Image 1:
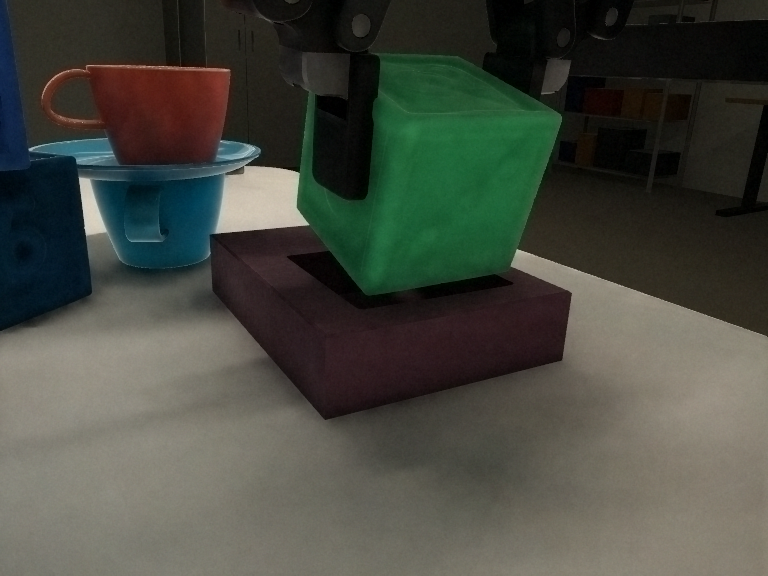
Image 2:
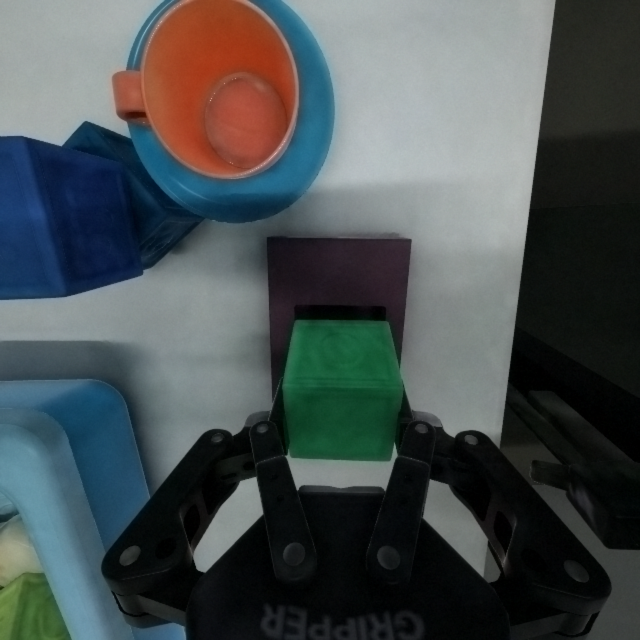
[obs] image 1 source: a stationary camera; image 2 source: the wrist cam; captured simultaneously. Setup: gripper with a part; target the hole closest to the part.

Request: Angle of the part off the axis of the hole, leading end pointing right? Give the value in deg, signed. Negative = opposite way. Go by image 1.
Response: -8
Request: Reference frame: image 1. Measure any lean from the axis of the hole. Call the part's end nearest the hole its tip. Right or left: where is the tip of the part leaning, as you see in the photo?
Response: left
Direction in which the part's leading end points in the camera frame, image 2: [0.05, -0.55, 0.83]
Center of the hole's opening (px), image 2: (338, 348)
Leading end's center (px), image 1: (399, 240)
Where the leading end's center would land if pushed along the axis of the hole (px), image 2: (340, 349)
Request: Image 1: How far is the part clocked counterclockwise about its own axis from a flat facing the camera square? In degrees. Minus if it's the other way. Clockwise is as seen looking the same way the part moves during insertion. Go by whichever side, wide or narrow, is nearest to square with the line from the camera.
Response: 36
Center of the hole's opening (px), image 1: (395, 269)
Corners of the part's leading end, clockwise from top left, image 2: (294, 318), (388, 319), (380, 388), (299, 386)
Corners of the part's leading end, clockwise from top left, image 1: (293, 208), (424, 196), (510, 273), (365, 299)
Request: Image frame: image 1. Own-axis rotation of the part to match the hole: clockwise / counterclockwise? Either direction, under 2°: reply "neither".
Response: neither
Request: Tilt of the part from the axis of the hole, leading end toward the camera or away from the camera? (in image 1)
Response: Away
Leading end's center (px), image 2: (340, 355)
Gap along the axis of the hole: 1.02 cm
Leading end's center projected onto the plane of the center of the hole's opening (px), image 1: (398, 269)
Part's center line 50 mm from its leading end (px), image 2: (340, 421)
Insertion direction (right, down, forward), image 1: [-0.04, 0.94, 0.33]
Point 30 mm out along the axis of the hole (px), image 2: (339, 368)
